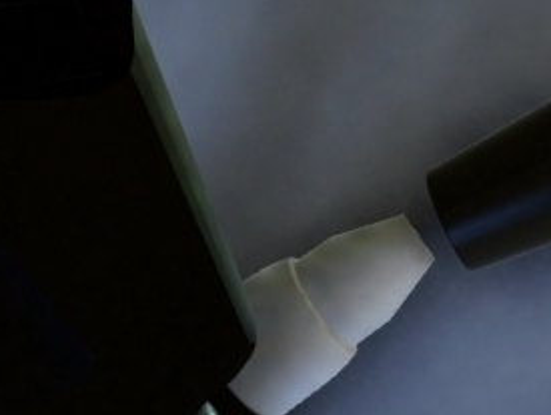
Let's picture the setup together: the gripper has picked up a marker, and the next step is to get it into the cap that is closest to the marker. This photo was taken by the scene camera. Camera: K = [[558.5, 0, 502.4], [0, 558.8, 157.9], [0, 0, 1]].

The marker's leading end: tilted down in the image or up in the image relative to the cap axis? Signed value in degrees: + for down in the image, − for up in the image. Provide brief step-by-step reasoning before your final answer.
Leading end at [419, 236]
20 mm back along its center line: [299, 321]
If it were straight, that would be at [295, 294]
The difference has a component of 26.0 px down in the image
At about 7.03 px/mm, that's 26.0 / 7.03 = 3.7 mm
Its tail end leans asin(3.7 / 20) = 11° that way, so its leading end points up in the image
Answer: -11

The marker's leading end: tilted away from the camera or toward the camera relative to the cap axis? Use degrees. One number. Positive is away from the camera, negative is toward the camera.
12

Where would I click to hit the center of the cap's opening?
[449, 221]

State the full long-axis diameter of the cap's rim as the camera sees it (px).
100 px

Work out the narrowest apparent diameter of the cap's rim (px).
15 px

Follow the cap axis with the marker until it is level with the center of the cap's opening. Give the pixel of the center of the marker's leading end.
[450, 222]
